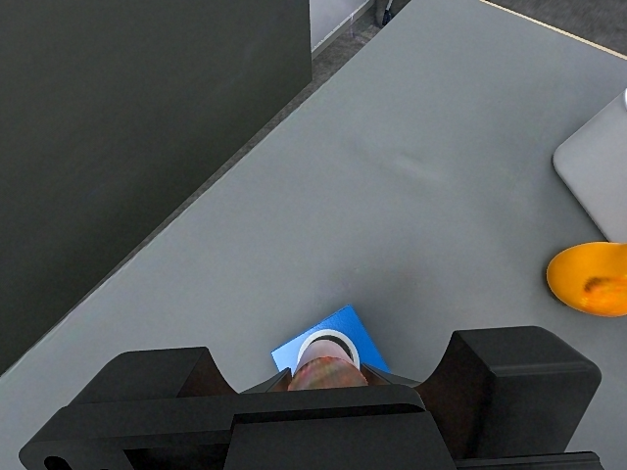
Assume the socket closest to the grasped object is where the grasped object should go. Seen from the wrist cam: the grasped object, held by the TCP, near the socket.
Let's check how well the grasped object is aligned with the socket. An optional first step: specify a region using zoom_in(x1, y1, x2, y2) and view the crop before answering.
zoom_in(220, 310, 350, 440)
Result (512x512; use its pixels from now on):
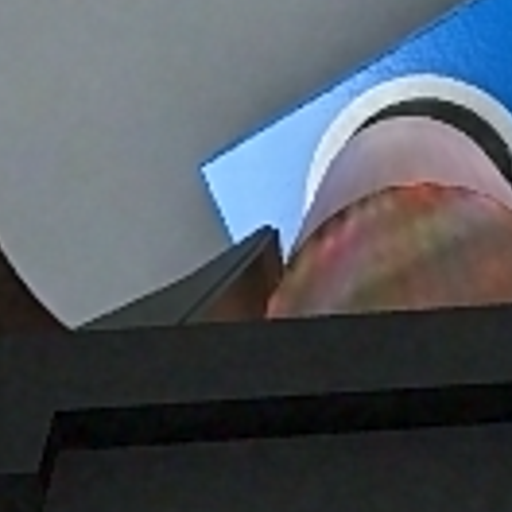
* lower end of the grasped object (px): (411, 224)
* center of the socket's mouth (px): (427, 207)
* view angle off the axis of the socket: 10°
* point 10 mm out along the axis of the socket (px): (428, 216)
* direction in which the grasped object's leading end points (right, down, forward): [0.02, 0.33, 0.94]
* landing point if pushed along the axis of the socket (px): (411, 222)
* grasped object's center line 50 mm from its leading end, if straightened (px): (416, 289)
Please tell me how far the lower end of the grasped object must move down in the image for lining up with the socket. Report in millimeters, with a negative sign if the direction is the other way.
-3.1
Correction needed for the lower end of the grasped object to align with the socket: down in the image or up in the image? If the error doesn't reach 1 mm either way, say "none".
up
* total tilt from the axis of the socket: 1°
